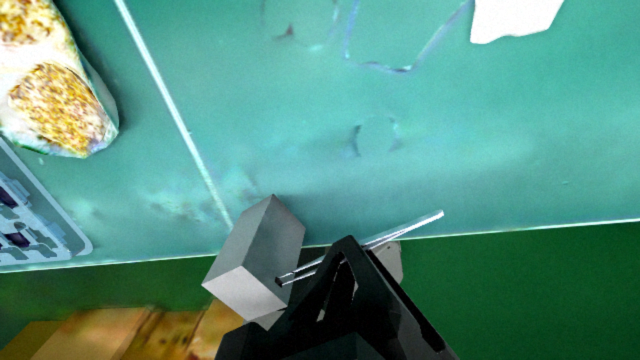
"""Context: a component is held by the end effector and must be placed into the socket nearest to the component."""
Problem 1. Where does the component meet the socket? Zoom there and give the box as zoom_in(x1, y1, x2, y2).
zoom_in(250, 240, 350, 340)
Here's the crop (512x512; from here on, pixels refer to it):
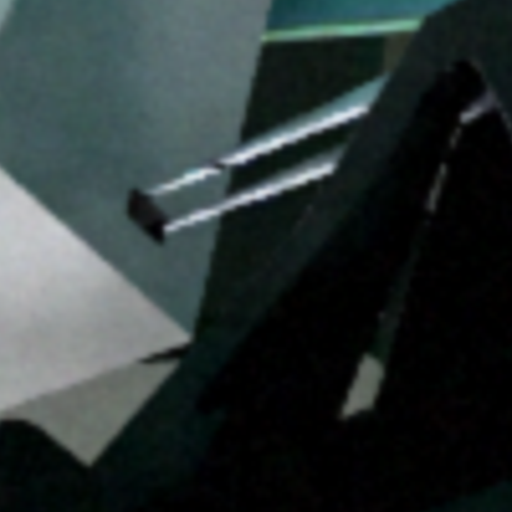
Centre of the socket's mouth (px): (147, 216)
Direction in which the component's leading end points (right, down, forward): [-0.81, 0.46, 0.37]
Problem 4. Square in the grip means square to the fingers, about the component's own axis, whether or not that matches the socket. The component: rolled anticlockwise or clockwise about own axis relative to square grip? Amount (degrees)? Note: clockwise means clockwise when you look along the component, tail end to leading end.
Can't tell exactly from this view: somewhere between 43° clockwise and 8° clockwise. A closer look or another angle would help.
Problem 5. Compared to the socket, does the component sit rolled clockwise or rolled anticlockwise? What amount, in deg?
Hard to tell from this view: probably between 32° clockwise and 3° anticlockwise. A closer look or another angle would help.
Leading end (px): (155, 212)
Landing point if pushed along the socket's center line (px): (138, 218)
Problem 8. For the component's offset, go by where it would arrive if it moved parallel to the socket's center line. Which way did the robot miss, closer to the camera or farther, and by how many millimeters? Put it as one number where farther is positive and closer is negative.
-2 mm
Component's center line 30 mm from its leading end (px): (334, 135)
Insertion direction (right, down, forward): [-0.80, 0.45, 0.39]
